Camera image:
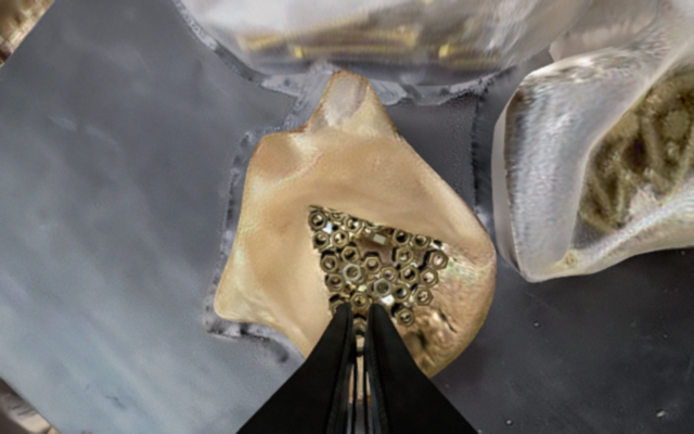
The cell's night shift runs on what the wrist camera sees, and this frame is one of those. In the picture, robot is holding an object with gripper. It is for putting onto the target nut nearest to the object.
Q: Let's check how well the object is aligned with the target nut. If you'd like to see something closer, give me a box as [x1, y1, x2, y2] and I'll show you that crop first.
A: [310, 270, 420, 380]
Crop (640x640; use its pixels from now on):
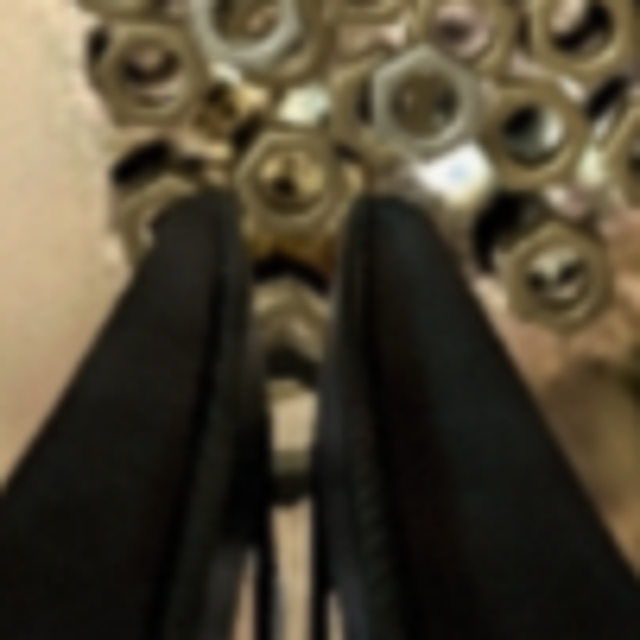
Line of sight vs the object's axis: 19.0°
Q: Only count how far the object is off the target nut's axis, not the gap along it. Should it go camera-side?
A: Yes.
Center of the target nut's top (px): x=292, y=185
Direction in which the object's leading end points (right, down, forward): [0.04, 0.04, 1.00]
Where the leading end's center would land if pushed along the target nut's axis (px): x=291, y=216
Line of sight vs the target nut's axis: 16.2°
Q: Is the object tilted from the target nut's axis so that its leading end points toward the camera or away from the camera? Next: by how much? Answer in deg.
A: Can't tell exactly from this view: somewhere between 22.0° toward and 8.0° away. A closer look or another angle would help.
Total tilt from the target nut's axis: 3.4°
